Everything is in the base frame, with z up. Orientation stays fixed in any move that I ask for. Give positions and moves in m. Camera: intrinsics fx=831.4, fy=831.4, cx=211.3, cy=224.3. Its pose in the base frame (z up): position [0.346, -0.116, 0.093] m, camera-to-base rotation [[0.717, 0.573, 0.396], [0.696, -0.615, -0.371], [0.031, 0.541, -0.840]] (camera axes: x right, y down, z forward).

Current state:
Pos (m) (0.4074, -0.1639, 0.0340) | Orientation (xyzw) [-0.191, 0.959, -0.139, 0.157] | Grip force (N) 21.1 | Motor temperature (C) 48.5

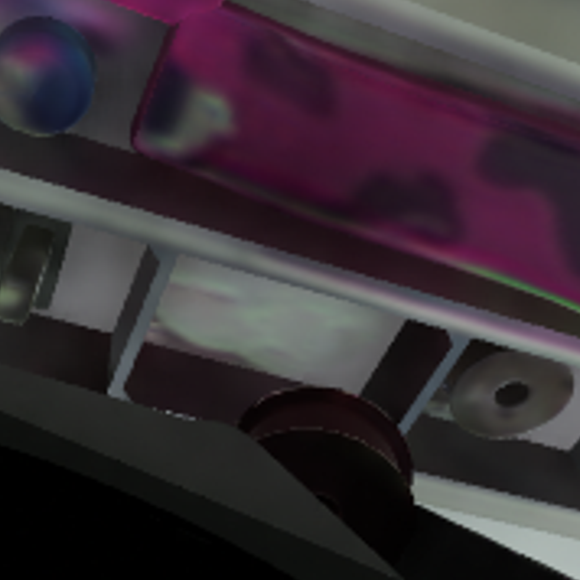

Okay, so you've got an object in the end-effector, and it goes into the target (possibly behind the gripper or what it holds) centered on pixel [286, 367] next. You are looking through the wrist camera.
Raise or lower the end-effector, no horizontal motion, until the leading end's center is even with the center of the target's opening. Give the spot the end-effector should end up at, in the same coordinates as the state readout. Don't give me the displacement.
(0.4074, -0.1639, 0.0033)
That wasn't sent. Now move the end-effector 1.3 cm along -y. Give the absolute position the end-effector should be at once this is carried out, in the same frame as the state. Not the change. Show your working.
Now at (0.4074, -0.1639, 0.0340)
Move by (0.0000, -0.0130, 0.0000)
x: 0.4074 + 0.0000 = 0.4074
y: -0.1639 - 0.0130 = -0.1769
z: 0.0340 + 0.0000 = 0.0340
Answer: (0.4074, -0.1769, 0.0340)
